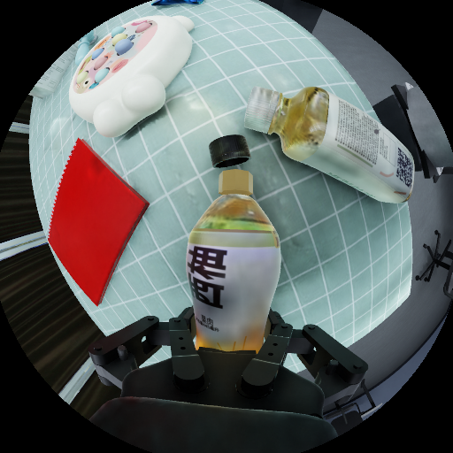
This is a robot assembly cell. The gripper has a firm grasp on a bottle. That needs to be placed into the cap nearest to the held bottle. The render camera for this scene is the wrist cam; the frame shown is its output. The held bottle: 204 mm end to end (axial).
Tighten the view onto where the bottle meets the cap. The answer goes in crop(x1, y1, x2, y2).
crop(180, 110, 350, 280)
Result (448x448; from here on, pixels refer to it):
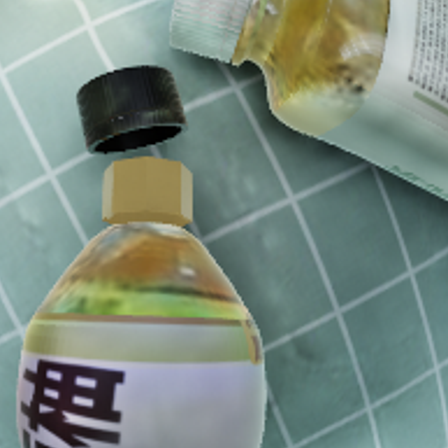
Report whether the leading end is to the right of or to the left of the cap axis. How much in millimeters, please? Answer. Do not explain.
1 mm right
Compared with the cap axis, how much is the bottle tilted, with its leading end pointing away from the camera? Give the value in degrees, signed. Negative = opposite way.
12.4
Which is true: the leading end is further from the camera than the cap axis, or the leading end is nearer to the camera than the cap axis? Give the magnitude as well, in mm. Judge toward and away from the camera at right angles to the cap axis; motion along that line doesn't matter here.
Hard to tell from this view: somewhere between 13 mm nearer and 1 mm further. I'd look again from closer, or from another side.
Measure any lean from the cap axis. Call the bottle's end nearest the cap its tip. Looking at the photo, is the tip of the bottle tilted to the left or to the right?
To the right.
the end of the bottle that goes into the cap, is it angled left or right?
right
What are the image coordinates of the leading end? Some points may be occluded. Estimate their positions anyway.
x=147, y=172
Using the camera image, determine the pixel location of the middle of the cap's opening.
x=138, y=139
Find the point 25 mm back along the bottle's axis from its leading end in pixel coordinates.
x=145, y=257
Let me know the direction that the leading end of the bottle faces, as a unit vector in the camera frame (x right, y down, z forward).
[0.03, -1.00, 0.03]
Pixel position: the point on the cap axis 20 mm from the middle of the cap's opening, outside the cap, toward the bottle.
x=153, y=204
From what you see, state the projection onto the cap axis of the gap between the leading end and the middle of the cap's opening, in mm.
11
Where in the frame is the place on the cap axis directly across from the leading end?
x=146, y=174
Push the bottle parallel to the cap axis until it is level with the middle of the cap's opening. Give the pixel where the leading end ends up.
x=139, y=137
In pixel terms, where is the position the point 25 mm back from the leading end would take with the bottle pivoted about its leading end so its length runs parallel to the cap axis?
x=167, y=256
